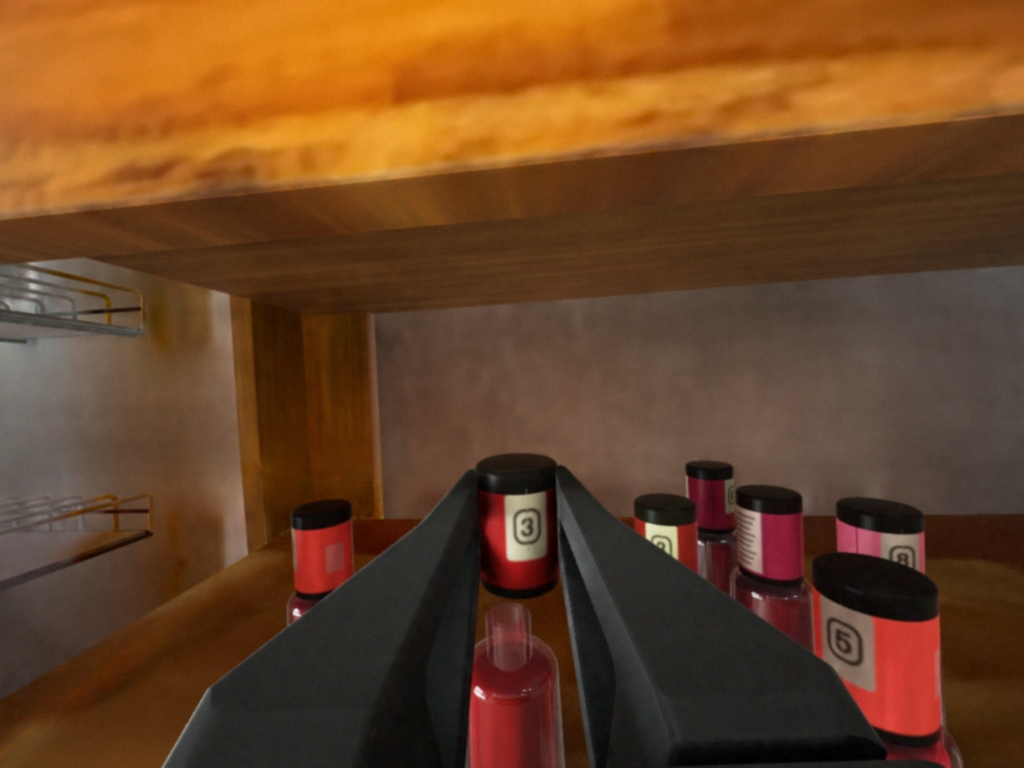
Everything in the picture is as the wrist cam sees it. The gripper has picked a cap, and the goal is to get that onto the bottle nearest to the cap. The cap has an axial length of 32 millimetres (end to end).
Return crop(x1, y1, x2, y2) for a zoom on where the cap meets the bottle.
crop(310, 390, 650, 730)
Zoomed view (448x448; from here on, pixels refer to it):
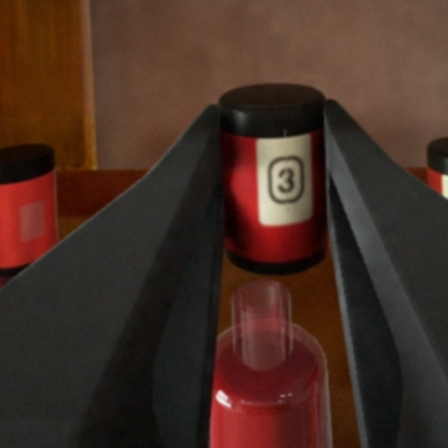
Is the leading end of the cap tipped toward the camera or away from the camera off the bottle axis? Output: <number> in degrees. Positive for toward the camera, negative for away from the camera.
-3
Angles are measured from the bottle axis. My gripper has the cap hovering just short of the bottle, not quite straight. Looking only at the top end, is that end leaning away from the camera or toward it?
Toward the camera.
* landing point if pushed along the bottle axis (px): [279, 314]
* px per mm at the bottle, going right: 4.5
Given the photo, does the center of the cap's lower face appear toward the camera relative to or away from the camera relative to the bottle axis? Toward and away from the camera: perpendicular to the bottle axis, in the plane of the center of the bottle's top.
toward
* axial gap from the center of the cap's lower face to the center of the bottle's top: 14 mm
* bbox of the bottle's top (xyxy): [231, 279, 290, 314]
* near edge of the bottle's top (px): [261, 314]
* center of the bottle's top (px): [260, 296]
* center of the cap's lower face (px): [276, 245]
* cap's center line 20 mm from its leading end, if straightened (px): [272, 149]
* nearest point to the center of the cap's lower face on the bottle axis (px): [258, 231]
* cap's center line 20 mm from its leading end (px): [273, 151]
